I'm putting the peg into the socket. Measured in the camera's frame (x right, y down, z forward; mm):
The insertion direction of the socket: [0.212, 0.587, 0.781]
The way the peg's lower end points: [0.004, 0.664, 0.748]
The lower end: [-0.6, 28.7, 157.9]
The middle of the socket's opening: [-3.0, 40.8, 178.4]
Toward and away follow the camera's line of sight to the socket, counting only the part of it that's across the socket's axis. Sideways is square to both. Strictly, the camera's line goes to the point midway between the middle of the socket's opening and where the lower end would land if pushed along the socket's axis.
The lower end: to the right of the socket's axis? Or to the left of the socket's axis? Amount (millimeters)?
5.6 mm right

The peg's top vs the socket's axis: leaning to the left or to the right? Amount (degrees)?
13° right

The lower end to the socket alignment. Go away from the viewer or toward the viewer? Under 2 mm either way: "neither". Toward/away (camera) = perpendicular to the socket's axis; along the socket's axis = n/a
Away
